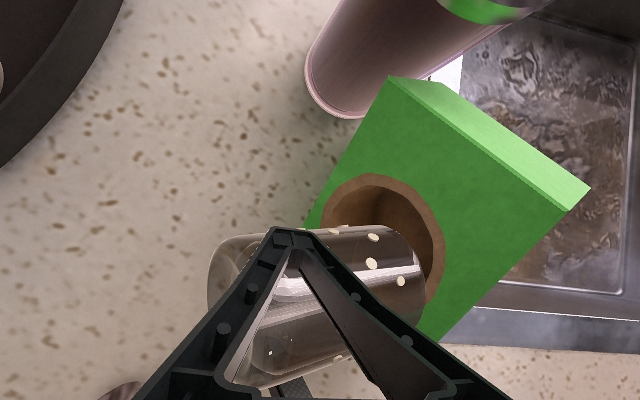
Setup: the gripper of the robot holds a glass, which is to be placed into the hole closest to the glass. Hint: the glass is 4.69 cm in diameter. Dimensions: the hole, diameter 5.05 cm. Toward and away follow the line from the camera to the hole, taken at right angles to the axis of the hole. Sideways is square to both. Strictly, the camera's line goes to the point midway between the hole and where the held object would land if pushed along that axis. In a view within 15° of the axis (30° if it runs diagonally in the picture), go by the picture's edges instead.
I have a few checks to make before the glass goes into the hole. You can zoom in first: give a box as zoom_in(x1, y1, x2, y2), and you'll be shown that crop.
zoom_in(200, 60, 540, 400)
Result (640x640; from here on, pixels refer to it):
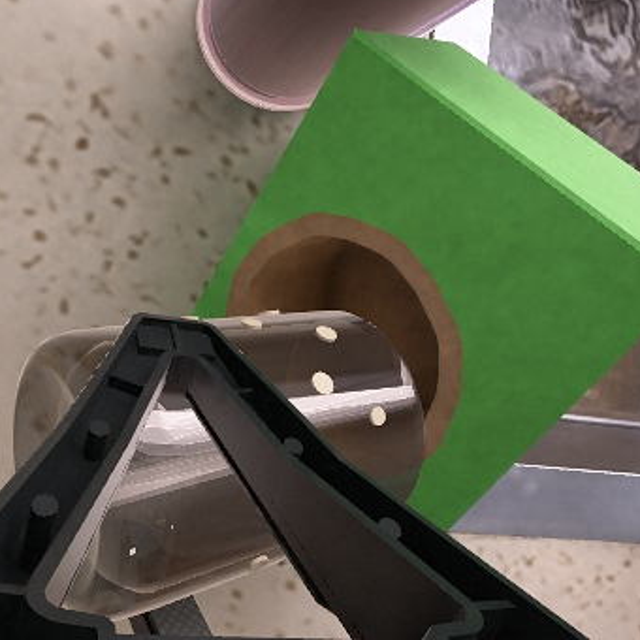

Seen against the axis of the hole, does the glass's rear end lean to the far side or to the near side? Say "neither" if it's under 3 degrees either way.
Far side

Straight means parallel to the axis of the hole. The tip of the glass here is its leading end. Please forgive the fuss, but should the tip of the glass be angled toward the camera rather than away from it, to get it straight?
No

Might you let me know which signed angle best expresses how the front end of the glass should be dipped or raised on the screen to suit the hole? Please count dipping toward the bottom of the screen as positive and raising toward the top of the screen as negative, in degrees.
-13°

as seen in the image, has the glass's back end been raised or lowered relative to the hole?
it's been raised.

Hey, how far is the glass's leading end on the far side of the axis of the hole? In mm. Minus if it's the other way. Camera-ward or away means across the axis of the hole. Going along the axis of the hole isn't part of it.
-3.3
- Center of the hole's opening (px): (331, 349)
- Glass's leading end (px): (348, 415)
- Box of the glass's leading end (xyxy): [284, 311, 428, 522]
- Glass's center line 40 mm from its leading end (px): (178, 451)
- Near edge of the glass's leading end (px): (415, 377)
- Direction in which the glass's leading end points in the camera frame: [0.83, -0.06, 0.55]
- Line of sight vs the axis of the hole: 35 degrees
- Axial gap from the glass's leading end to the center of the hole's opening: 10.5 mm
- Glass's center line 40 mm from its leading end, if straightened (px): (225, 489)
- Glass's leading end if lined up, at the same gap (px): (305, 361)
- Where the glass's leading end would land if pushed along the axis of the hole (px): (373, 400)
